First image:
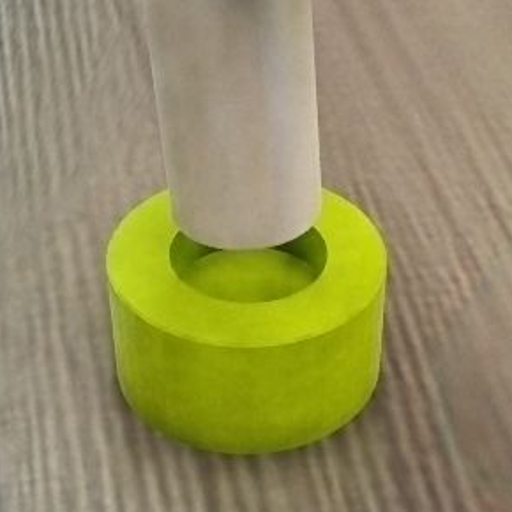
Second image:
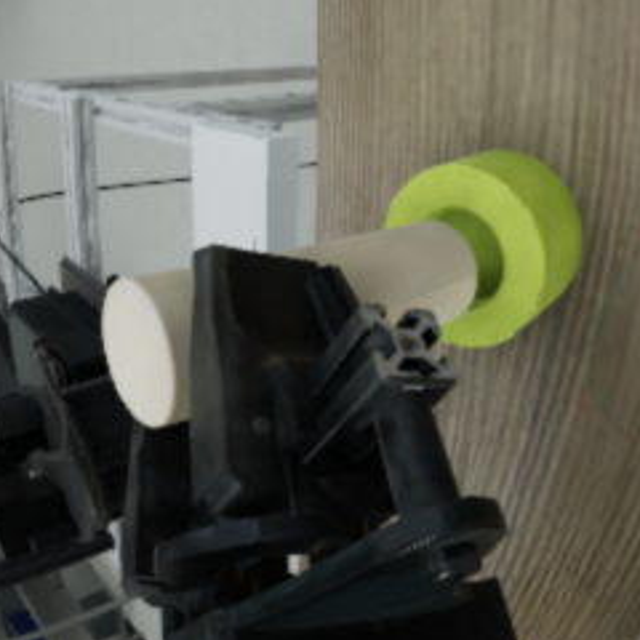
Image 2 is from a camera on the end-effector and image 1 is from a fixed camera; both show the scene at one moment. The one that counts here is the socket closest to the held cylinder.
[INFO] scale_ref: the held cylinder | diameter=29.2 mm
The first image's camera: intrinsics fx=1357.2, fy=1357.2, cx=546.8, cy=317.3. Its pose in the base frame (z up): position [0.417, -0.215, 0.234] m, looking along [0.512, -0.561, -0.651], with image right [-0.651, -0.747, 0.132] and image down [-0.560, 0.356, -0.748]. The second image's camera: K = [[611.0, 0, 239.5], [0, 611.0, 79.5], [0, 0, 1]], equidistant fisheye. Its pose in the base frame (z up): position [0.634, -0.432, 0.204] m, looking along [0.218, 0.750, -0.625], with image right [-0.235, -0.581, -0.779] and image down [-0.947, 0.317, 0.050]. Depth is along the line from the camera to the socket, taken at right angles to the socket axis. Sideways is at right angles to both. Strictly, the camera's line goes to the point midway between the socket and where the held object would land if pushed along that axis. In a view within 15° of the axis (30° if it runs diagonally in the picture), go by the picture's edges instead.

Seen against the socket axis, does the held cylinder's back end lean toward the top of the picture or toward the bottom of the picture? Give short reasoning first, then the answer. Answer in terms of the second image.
Leading end at (434, 271)
50 mm back along its center line: (298, 313)
If it were straight, that would be at (305, 332)
The difference has a component of 19.9 px toward the top of the picture
At about 4.46 px/mm, that's 19.9 / 4.46 = 4.5 mm
Its back end leans asin(4.5 / 50) = 5° that way, so its leading end points toward the bottom of the picture
Final answer: up
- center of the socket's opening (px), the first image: (249, 252)
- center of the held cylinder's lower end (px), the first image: (247, 209)
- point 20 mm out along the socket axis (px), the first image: (248, 172)
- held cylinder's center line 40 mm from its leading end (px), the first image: (230, 24)
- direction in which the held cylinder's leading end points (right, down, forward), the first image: [-0.06, 0.79, 0.62]
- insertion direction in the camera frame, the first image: [-0.13, 0.75, 0.65]
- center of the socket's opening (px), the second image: (456, 259)
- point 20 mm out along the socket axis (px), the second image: (417, 279)
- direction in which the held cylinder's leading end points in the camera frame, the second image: [0.81, 0.02, 0.59]
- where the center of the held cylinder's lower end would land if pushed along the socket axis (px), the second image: (455, 260)
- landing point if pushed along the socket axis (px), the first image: (248, 253)
